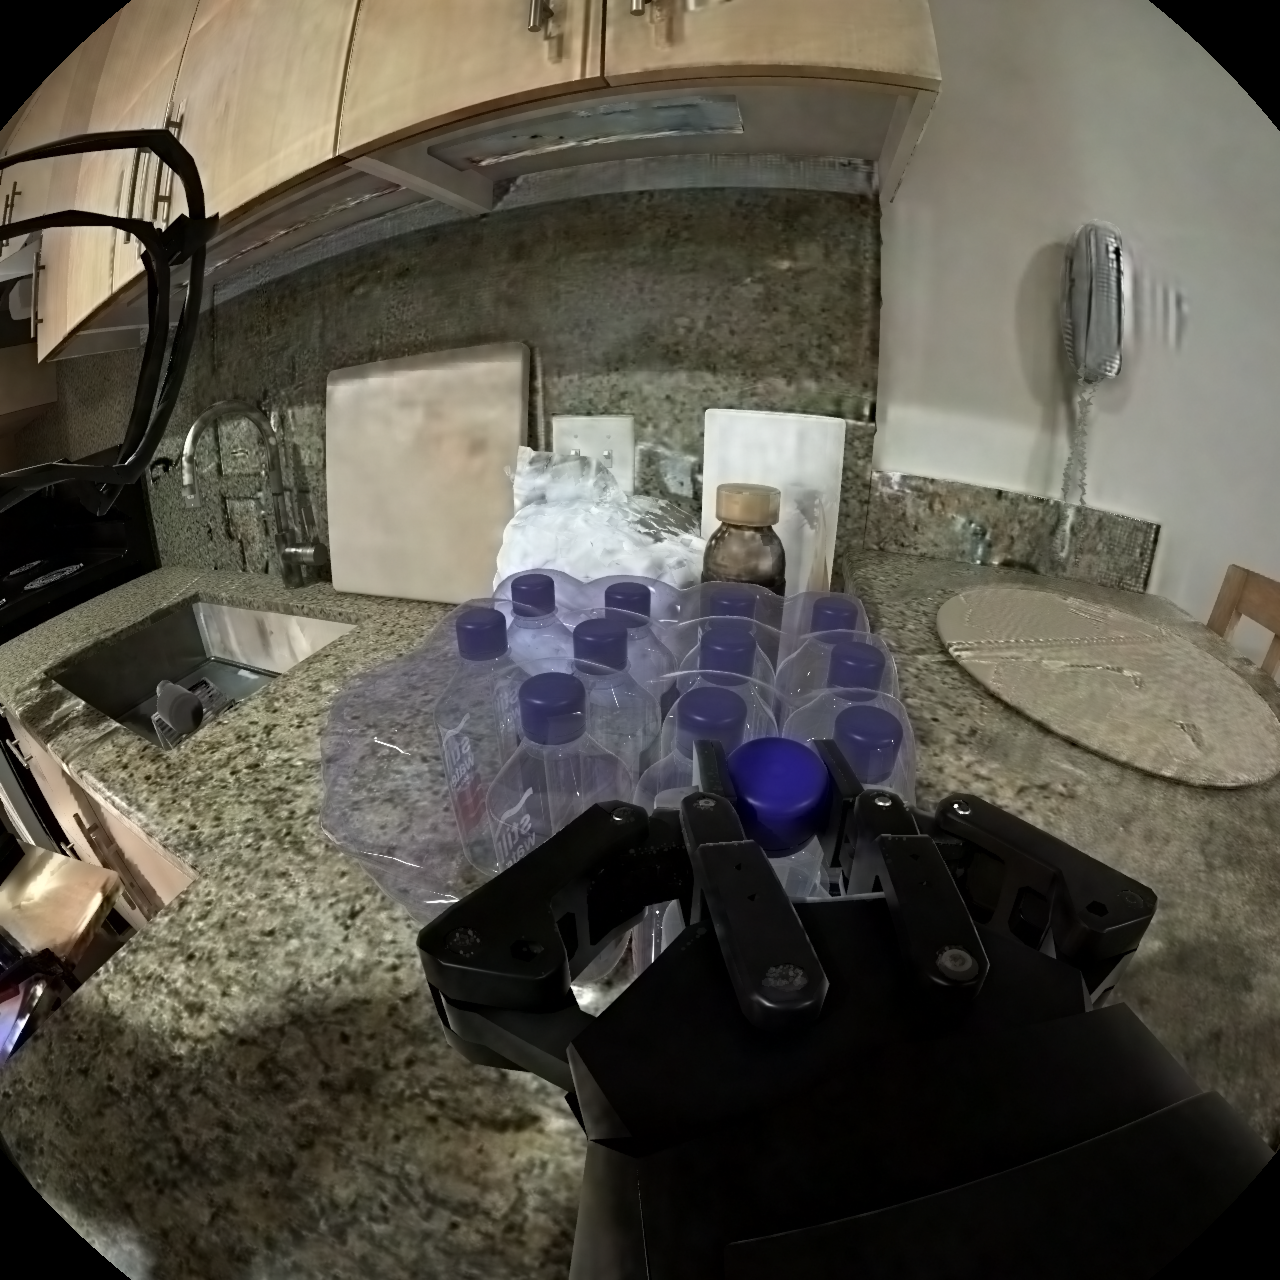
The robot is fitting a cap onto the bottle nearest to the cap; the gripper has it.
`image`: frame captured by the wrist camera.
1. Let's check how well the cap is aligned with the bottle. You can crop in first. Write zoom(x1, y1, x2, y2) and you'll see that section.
zoom(640, 690, 870, 920)
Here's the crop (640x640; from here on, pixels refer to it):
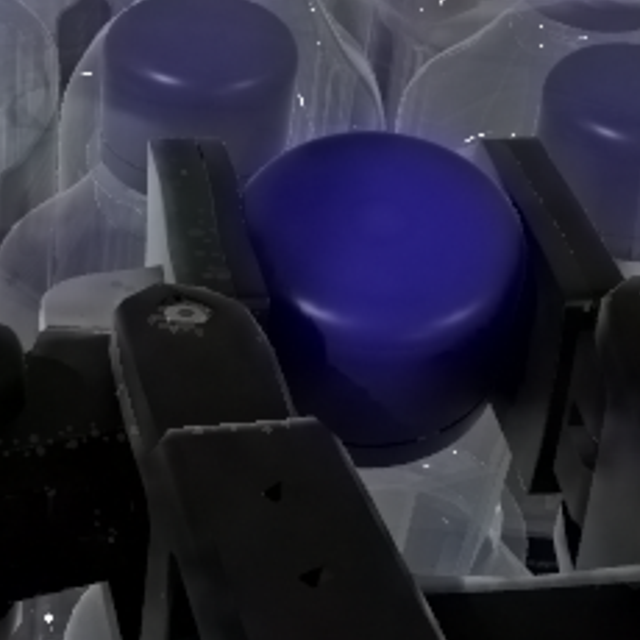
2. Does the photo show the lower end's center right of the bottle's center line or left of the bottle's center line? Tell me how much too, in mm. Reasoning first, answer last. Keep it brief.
Lower end at (358, 355), bottle at (411, 409)
Gap along the axis ≈ 4.6 mm
Pushed straight on, it lands at (351, 387)
Its miss has a component of 63.2 px left
Scale that way ≈ 9.5 px/mm
Offset = 63.2 / 9.5 = 6.7 mm
Answer: left, 6.7 mm
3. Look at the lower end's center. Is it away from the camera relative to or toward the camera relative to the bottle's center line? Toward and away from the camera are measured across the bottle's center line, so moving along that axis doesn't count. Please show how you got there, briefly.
Lower end at (358, 355), bottle at (411, 409)
Gap along the axis ≈ 4.6 mm
Pushed straight on, it lands at (351, 387)
Its miss has a component of 10.6 px away from the camera
Scale that way ≈ 6.46 px/mm
Offset = 10.6 / 6.46 = 1.6 mm
Answer: away
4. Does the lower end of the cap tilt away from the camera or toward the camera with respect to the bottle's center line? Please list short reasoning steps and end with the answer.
If it were straight, the cap would be seen about 49° from end-on
It's seen about 39° from end-on
Its top leans 49 - 39 = 10° toward the camera, so its lower end points away from the camera
Answer: away
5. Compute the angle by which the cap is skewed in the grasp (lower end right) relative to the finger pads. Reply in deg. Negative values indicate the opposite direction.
3
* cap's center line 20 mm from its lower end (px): (380, 223)
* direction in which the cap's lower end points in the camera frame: [0.05, 0.84, 0.55]
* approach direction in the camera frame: [-0.01, 0.91, 0.41]
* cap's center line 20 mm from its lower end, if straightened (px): (386, 201)
